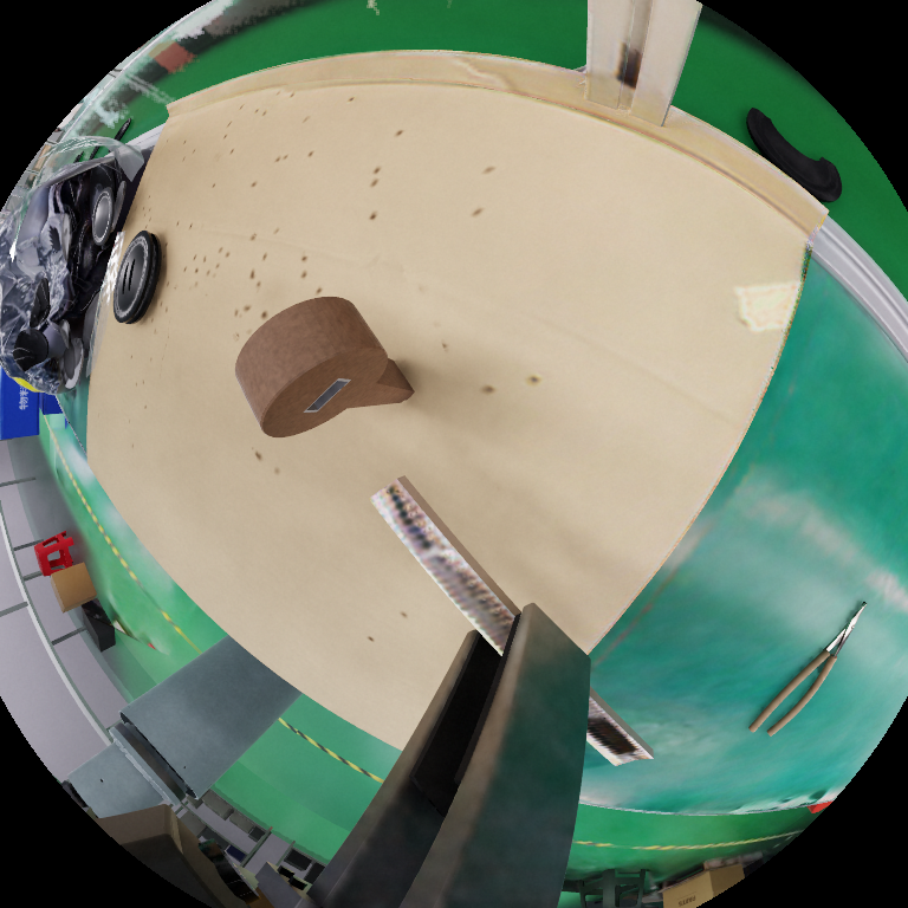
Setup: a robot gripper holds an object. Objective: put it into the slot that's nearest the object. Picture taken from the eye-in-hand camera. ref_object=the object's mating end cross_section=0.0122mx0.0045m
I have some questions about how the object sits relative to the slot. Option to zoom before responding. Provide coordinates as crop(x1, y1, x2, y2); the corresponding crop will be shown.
crop(180, 310, 540, 670)
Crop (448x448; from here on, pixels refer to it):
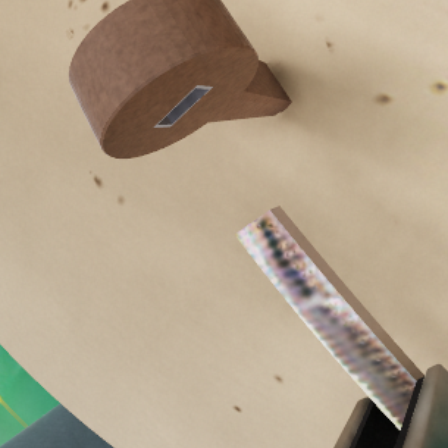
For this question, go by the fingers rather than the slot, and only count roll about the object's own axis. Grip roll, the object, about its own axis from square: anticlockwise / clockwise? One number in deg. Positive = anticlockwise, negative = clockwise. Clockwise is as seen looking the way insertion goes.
-6
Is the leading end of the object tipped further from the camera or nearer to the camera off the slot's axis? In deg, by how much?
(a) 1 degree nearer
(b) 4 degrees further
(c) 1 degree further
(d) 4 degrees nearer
b
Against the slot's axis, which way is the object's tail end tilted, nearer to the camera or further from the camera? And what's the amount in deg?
Nearer, 4 degrees
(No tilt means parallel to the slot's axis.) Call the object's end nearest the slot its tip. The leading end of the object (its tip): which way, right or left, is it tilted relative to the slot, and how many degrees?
Left, 4°
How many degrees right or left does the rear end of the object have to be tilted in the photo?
4° left.
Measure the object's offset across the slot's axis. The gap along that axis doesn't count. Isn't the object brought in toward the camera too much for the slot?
No
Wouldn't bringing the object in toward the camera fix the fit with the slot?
Yes
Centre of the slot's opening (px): [183, 107]
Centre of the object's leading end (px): [254, 217]
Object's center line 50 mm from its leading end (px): [390, 381]
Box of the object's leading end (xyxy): [235, 201, 273, 234]
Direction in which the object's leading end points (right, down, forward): [-0.63, -0.77, 0.09]
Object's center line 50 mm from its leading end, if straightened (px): [374, 386]
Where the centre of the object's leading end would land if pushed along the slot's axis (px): [187, 111]
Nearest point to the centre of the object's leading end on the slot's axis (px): [252, 217]
